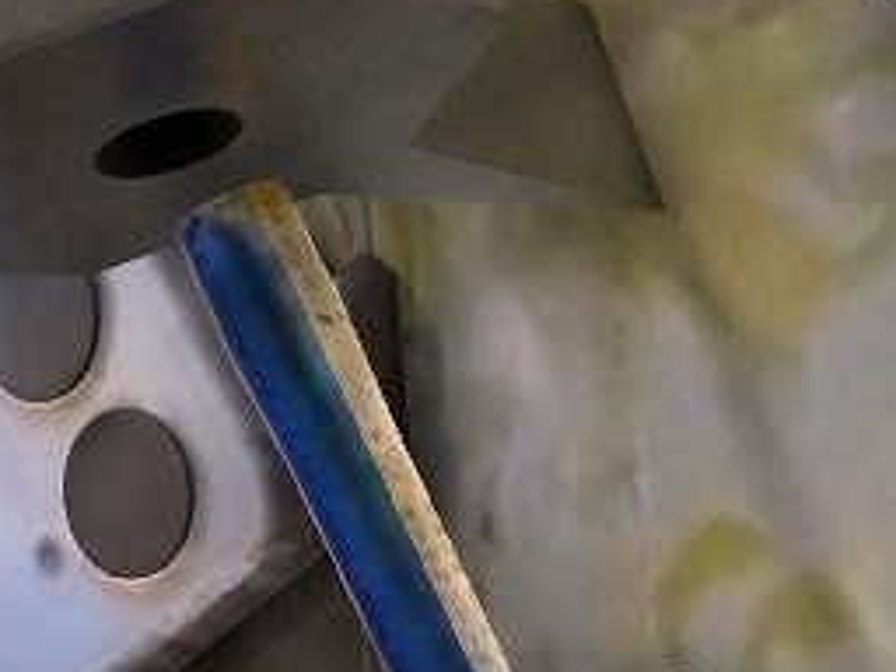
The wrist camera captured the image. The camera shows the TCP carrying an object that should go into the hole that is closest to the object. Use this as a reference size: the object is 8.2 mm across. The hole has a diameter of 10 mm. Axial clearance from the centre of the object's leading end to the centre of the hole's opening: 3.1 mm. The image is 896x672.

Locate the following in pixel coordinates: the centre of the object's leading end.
x=229, y=209
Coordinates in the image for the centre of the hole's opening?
x=169, y=144
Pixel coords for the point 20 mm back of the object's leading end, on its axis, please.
x=354, y=474
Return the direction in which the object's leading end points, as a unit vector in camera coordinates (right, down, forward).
[-0.43, -0.89, 0.10]
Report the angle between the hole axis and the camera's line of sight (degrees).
69
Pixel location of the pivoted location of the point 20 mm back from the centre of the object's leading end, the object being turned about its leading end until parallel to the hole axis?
x=321, y=485
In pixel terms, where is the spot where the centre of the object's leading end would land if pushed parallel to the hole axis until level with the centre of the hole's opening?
x=215, y=168
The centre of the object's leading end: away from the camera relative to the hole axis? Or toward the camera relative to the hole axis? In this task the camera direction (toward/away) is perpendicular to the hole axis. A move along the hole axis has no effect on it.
Away
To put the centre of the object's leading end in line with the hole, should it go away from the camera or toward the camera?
Toward
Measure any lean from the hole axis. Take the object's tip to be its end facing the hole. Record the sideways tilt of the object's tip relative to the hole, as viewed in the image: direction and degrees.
Left, 7°
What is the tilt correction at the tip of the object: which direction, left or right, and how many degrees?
Right, 7°
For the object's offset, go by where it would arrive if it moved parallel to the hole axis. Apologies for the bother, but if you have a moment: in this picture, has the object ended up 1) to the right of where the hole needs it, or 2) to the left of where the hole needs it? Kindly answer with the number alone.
1
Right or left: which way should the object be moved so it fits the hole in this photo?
left
